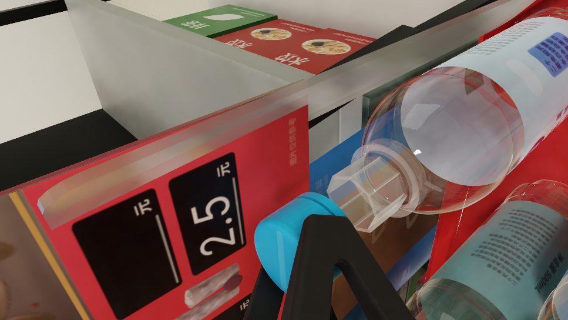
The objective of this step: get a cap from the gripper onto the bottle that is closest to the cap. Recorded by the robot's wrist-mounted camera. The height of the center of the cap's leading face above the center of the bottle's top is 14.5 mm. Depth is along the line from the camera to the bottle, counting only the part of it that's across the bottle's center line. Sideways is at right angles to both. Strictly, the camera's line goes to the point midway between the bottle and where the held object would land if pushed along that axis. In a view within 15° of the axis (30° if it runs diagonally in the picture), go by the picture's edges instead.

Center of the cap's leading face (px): [323, 230]
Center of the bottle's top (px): [350, 204]
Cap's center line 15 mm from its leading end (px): [293, 253]
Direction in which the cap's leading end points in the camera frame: [0.71, -0.36, 0.61]
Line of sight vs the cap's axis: 53.9°
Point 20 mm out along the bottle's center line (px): [311, 232]
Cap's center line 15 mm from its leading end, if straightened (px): [291, 254]
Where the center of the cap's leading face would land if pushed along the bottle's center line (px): [351, 210]

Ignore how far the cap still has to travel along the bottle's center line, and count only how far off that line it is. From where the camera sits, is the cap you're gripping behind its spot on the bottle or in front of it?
Behind

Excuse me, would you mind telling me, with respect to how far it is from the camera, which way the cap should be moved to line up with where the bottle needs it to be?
Nearer the camera

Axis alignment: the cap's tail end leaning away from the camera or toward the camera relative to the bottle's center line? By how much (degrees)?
5.9° toward

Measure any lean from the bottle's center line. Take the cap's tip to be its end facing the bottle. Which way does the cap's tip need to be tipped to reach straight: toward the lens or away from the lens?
Toward the lens, by 5.9°.
